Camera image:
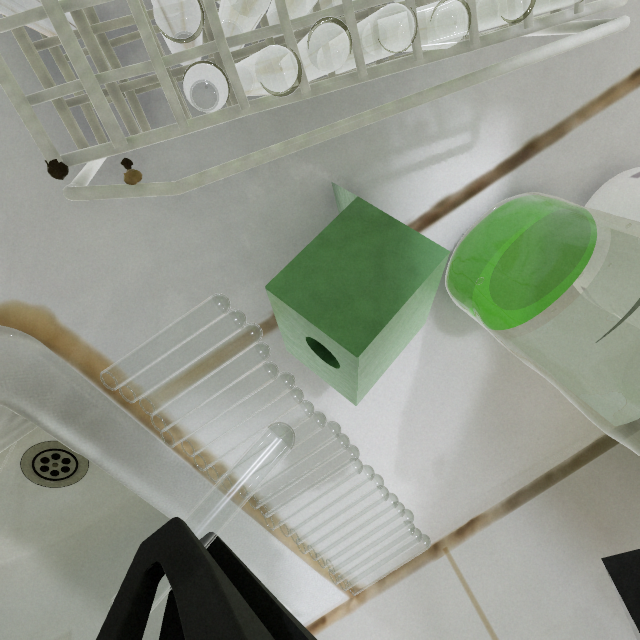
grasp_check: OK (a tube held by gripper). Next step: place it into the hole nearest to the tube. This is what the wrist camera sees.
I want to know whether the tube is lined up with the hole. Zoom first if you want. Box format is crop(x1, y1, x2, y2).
crop(200, 300, 460, 560)
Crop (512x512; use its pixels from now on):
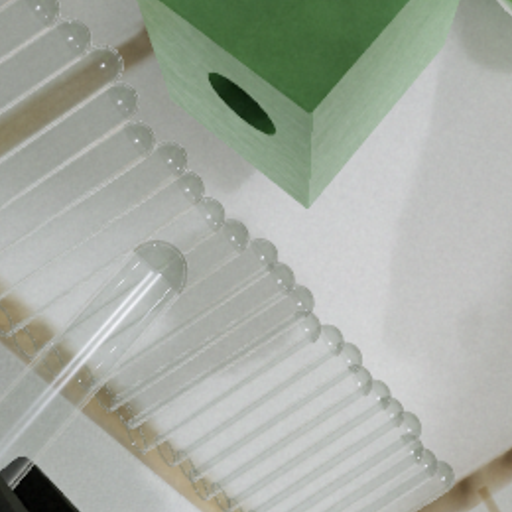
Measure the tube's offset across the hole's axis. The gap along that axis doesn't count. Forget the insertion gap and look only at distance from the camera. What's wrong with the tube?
Too close to the camera.
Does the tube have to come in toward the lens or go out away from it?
out
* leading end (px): [178, 247]
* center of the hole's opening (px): [241, 104]
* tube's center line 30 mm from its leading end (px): [54, 387]
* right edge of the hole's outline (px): [275, 134]
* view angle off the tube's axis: 85 degrees
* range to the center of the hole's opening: 16.5 cm
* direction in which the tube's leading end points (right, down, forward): [0.66, -0.69, 0.31]
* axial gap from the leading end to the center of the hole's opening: 28.5 mm
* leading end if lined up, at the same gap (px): [139, 216]
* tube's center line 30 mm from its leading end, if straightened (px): [55, 388]
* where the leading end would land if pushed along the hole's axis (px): [282, 129]
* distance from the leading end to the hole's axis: 10.8 mm
